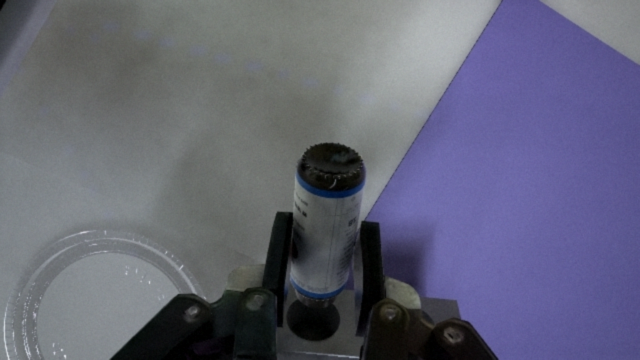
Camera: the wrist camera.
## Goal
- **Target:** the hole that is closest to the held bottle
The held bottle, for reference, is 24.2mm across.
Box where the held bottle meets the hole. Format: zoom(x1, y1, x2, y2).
zoom(160, 80, 440, 360)
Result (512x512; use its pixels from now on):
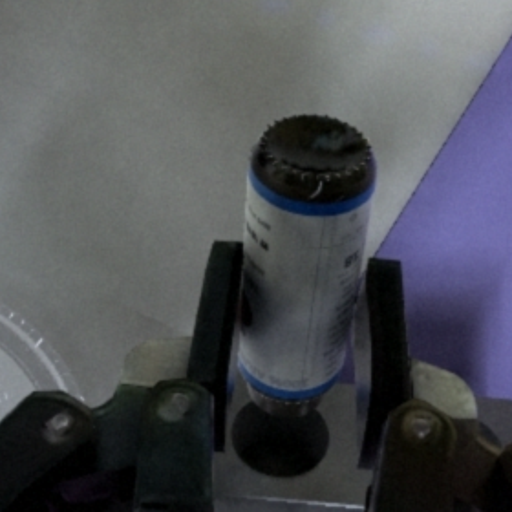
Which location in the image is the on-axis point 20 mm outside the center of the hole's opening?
(287, 382)
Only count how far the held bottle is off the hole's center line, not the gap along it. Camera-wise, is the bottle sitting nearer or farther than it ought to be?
nearer
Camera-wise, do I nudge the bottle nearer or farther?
farther
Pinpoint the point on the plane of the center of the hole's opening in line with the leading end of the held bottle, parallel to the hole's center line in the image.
(278, 446)
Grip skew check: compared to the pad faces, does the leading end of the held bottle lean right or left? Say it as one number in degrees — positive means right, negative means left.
0
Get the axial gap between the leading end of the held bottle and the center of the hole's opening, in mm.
23.4
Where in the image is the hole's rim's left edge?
(231, 427)
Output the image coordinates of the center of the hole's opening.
(280, 434)
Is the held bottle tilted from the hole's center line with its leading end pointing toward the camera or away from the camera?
Away
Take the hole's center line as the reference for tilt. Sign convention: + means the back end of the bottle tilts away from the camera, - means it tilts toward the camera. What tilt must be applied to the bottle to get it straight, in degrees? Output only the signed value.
+2
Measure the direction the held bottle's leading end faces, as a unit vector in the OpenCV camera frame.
[-0.08, 0.78, 0.63]
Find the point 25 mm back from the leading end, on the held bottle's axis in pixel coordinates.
(295, 312)
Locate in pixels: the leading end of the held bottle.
(286, 385)
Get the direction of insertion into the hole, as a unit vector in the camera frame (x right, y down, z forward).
[-0.09, 0.80, 0.60]
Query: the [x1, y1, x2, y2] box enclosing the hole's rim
[230, 394, 329, 477]
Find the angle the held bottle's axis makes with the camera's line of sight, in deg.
38
